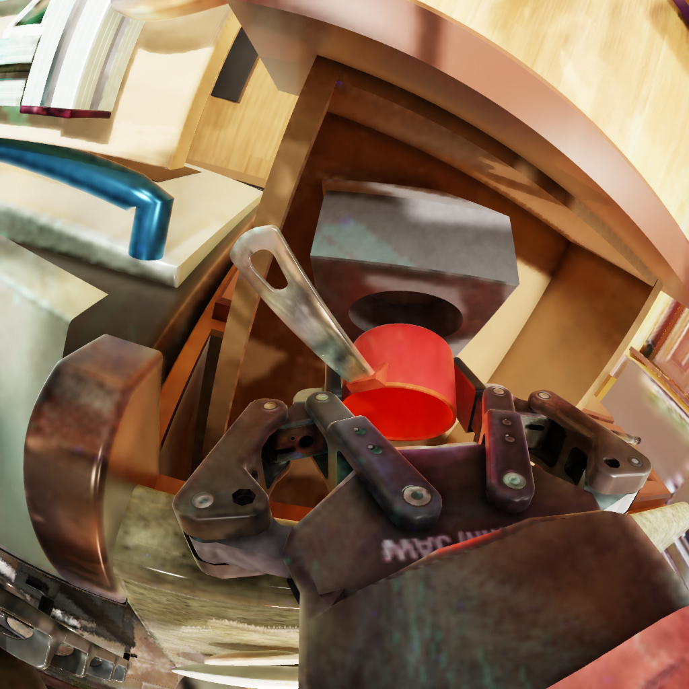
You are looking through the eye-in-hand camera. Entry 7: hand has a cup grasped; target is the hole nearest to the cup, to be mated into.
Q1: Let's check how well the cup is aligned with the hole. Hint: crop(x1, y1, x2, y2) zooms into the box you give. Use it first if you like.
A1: crop(290, 220, 540, 470)
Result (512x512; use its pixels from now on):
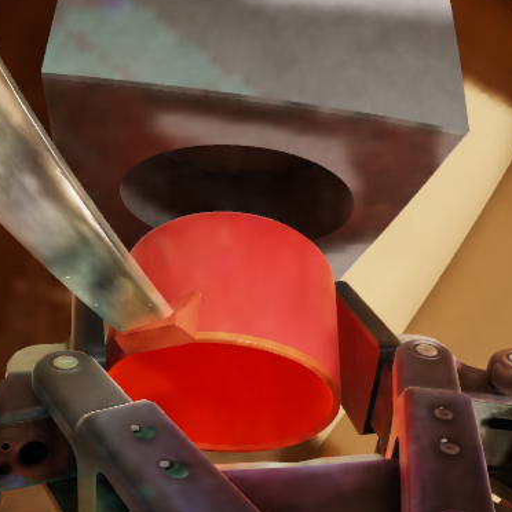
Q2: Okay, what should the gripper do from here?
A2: Swing the cup's back end 18.2 deg away from the camera, pivoting on its leading end. Shift the cup 16.7 mm towards the camera. Then slide it straight in.
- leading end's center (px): (229, 275)
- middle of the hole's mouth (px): (236, 204)
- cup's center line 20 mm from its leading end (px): (223, 344)
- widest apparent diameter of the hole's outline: 235 px
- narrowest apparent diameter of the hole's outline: 102 px
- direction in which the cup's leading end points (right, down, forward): [0.17, -0.77, 0.61]
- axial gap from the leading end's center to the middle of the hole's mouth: 11.3 mm
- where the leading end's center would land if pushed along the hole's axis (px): (232, 232)
